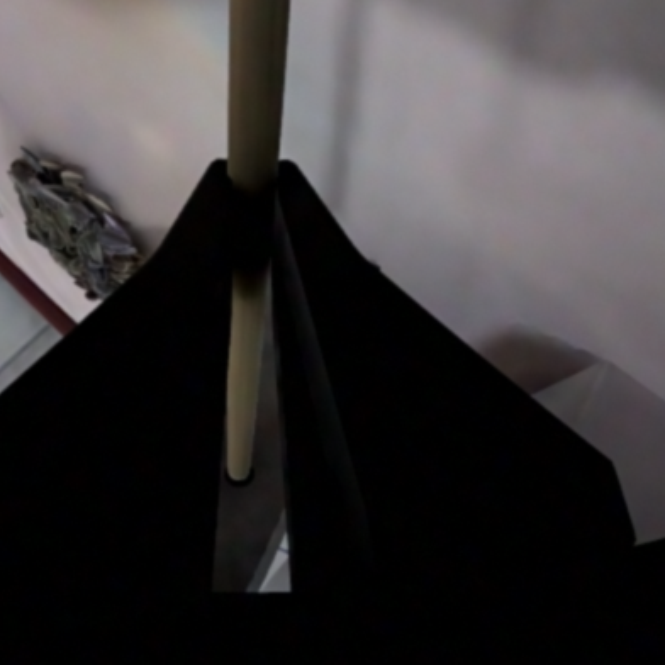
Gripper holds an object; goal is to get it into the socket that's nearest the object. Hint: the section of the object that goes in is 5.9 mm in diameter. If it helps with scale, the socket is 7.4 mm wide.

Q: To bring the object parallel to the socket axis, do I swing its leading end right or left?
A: right
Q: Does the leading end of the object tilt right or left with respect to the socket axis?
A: left
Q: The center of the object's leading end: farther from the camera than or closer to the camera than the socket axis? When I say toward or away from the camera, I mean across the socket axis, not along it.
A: closer
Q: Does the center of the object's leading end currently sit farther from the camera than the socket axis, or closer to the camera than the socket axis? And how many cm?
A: 0.3 cm closer
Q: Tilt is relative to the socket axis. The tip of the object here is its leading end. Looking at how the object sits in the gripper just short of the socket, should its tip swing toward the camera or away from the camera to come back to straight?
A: Its tip should swing 4.4° away from the camera.
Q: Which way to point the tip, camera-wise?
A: Away from the camera.
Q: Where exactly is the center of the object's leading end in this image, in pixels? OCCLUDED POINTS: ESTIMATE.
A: [238, 472]
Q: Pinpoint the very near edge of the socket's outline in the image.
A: [241, 485]
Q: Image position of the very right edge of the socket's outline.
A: [252, 471]
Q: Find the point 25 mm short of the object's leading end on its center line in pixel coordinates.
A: [240, 434]
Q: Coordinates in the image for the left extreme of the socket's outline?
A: [226, 476]
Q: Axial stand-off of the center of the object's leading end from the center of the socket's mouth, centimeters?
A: 1.2 cm
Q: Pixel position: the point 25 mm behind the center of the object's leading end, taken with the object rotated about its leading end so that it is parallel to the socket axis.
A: [232, 442]
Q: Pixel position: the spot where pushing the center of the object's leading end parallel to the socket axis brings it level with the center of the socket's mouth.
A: [241, 483]
